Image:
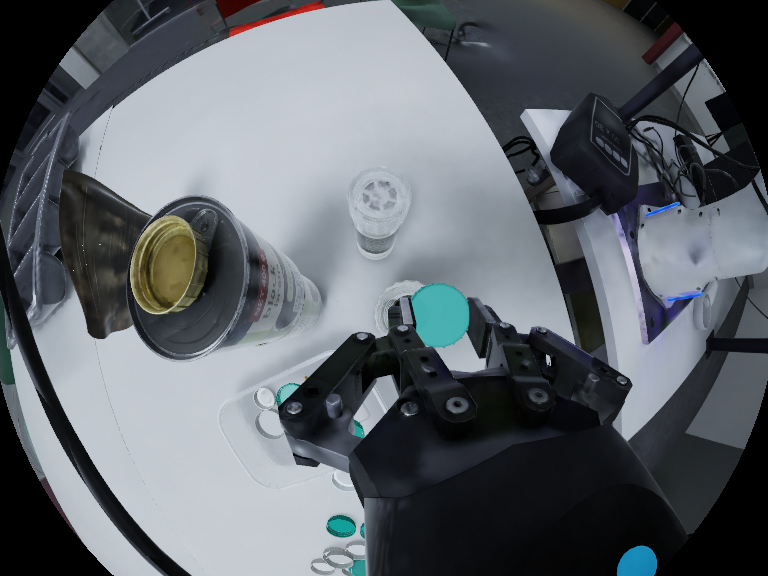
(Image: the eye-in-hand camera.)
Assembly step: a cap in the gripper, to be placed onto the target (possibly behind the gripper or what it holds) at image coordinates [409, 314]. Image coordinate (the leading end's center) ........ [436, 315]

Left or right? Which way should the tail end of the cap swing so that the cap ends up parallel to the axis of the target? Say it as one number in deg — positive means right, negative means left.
4
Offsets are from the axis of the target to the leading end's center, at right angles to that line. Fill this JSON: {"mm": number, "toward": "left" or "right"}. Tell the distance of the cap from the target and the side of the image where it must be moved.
{"mm": 16.1, "toward": "left"}
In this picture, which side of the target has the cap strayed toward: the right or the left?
It has strayed toward the right.
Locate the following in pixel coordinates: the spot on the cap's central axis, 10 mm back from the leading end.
[439, 315]
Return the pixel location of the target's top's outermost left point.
[373, 314]
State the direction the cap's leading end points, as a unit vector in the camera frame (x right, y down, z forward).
[0.02, 0.09, 1.00]
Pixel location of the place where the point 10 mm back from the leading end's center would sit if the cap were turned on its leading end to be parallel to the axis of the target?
[440, 315]
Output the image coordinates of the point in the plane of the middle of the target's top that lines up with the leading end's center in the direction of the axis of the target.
[433, 315]
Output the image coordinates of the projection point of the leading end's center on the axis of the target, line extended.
[412, 314]
